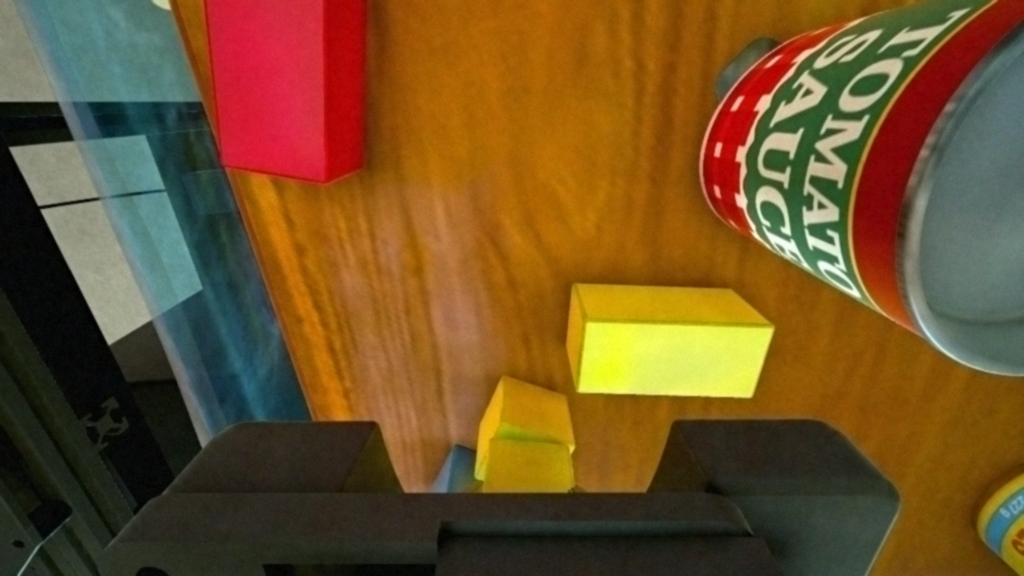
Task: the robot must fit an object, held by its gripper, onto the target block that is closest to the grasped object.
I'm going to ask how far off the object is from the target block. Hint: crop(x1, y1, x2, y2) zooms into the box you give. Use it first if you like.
crop(440, 340, 620, 520)
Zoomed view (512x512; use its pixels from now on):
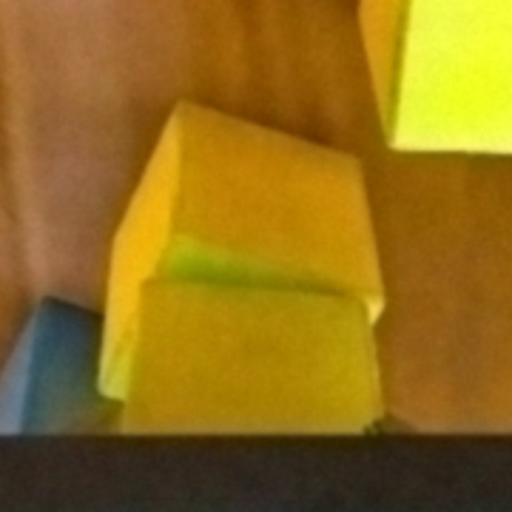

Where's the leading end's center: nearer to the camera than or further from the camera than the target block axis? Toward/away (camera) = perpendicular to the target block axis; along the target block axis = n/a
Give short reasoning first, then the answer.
Leading end at (240, 372), target block at (238, 350)
Gap along the axis ≈ 1.1 mm
Pushed straight on, it lands at (240, 365)
Its miss has a component of 15.1 px further from the camera
Scale that way ≈ 5.74 px/mm
Offset = 15.1 / 5.74 = 2.6 mm
Answer: Further

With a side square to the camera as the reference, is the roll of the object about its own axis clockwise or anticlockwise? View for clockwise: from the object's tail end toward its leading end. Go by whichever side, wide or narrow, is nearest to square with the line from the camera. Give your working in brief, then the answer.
Across its leading end, its midline runs from (129, 361) to (351, 382)
Square to the camera, that would run from (129, 372) to (352, 371)
So it's rolled about 8° clockwise
Answer: Clockwise

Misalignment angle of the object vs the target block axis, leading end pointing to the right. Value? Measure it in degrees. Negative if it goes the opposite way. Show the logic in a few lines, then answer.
Leading end at (240, 372)
10 mm back along its center line: (241, 438)
If it were straight, that would be at (242, 437)
The difference has a component of 0.9 px to the left
At about 8.2 px/mm, that's 0.9 / 8.2 = 0.1 mm
Its tail end leans asin(0.1 / 10) = 1° that way, so its leading end points to the right
Answer: 1

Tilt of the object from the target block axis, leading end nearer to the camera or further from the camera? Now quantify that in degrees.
Nearer, 1 deg

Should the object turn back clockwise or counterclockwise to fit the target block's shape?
clockwise

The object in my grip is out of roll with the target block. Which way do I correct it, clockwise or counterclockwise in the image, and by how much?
Clockwise, by 15°.

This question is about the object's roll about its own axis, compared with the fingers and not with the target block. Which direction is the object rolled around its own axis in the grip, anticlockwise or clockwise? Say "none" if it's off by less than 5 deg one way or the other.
Clockwise
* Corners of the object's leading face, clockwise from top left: (140, 272), (371, 295), (332, 463), (119, 443)
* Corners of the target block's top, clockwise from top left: (172, 233), (391, 301), (299, 456), (93, 397)
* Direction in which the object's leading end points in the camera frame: [0.02, -0.42, 0.91]
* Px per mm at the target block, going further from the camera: 5.8
